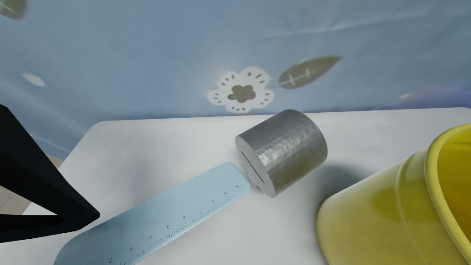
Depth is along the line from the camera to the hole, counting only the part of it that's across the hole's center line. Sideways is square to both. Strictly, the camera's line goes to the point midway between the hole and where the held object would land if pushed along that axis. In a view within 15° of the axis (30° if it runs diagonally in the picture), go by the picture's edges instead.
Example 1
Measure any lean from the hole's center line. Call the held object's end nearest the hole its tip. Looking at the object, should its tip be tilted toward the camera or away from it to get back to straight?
toward

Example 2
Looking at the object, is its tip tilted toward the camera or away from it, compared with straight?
away

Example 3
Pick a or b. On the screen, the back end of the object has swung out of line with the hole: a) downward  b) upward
b
